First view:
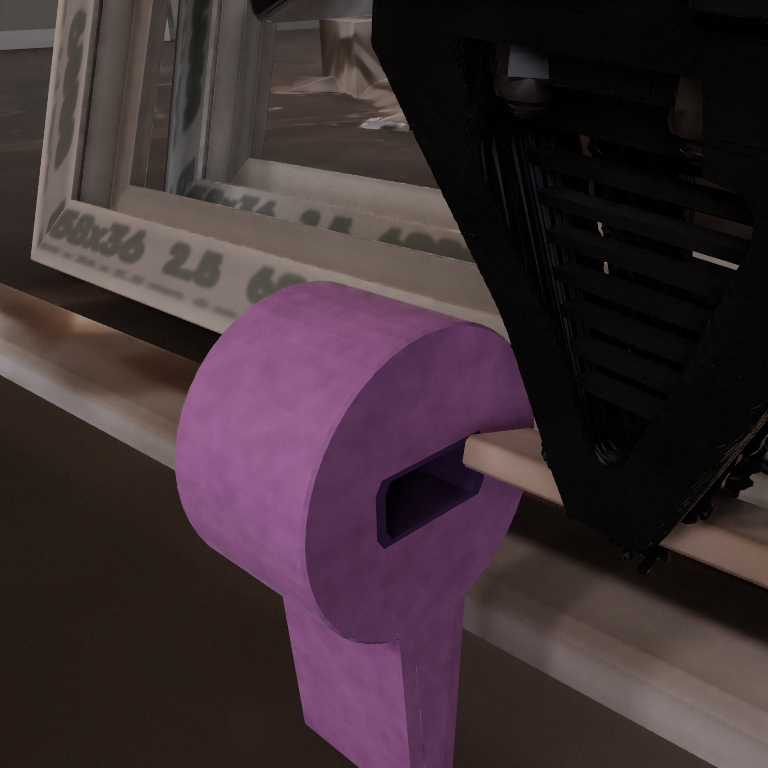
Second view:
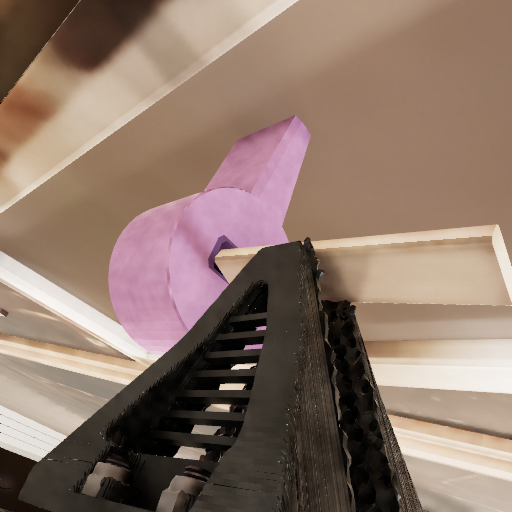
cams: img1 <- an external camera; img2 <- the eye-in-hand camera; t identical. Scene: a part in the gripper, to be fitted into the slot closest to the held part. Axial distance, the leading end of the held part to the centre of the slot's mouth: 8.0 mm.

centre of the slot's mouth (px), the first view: (433, 487)
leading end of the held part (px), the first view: (498, 446)
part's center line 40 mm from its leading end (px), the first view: (709, 524)
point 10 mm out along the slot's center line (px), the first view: (476, 507)
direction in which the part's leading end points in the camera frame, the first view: [-0.67, -0.23, 0.70]
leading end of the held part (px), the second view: (232, 275)
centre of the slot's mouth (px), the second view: (240, 272)
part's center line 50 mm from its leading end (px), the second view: (370, 270)
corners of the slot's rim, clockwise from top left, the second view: (224, 238), (266, 277), (255, 304), (211, 265)
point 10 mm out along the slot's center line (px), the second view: (260, 269)
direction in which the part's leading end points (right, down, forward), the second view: [-0.71, 0.05, 0.70]
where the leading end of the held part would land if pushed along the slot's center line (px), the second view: (216, 277)
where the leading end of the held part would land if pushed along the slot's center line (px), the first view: (463, 432)
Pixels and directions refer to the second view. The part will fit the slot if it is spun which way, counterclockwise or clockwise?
counterclockwise
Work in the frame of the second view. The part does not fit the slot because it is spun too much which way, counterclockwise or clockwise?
clockwise
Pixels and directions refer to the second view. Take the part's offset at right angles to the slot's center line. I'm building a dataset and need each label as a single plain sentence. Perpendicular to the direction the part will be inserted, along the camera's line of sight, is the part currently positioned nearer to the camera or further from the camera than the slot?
It is positioned nearer to the camera.
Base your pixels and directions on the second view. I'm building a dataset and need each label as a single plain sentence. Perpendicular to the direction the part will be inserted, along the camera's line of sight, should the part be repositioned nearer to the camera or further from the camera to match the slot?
It should be repositioned further from the camera.
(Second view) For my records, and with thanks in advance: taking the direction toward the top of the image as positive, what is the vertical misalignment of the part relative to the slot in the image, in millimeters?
-0.7 mm
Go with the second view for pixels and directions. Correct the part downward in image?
No
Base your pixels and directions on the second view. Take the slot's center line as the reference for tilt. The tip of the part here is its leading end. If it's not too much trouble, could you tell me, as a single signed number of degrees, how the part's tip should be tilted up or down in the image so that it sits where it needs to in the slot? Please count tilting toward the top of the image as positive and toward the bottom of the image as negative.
-4°
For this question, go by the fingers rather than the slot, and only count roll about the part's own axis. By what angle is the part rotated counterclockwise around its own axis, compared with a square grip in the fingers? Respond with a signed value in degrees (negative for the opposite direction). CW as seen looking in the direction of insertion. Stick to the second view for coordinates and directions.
-16
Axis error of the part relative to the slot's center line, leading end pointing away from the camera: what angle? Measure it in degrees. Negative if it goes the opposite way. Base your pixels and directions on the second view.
0
